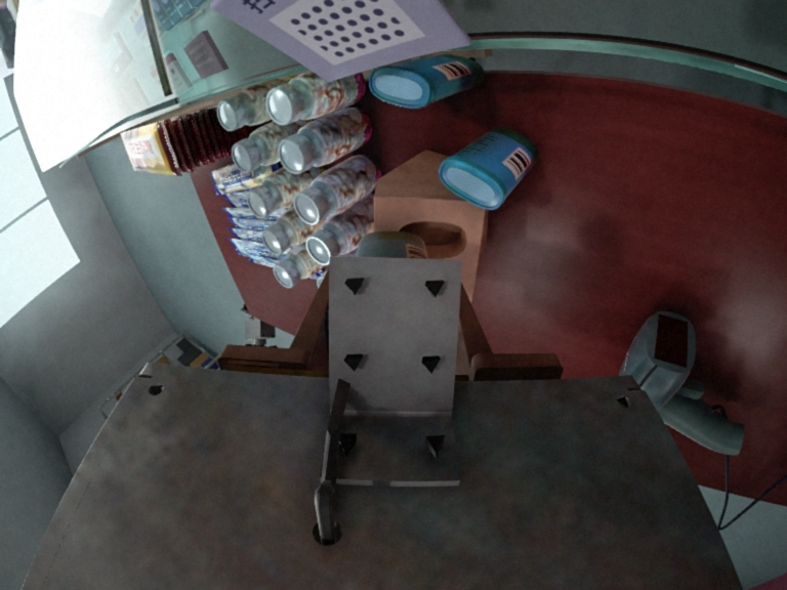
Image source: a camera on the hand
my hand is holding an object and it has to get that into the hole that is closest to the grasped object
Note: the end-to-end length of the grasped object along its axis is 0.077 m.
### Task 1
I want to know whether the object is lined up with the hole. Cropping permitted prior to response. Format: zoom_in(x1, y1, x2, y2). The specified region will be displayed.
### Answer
zoom_in(250, 130, 530, 410)
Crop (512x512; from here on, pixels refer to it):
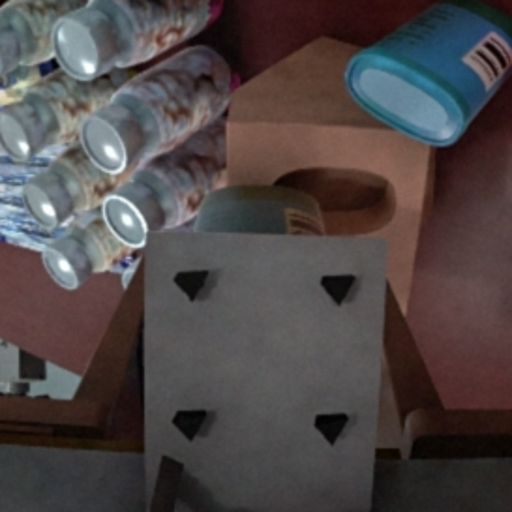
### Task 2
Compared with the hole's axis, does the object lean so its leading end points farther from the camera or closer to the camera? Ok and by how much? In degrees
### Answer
Farther, 5 degrees
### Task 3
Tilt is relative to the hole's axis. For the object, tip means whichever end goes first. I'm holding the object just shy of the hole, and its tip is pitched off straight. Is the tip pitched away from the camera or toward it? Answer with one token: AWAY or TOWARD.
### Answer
AWAY
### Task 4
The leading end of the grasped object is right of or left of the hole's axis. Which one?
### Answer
Left
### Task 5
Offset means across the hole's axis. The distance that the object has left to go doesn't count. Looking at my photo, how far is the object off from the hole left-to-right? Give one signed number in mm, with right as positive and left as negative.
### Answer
-24.4 mm
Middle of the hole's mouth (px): (333, 202)
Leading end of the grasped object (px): (259, 216)
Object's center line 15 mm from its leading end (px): (259, 232)
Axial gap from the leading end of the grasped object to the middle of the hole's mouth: 7.5 mm
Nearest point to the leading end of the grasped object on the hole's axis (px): (335, 211)
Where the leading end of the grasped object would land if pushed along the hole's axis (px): (259, 206)
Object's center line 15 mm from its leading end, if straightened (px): (258, 236)
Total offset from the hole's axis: 24.4 mm
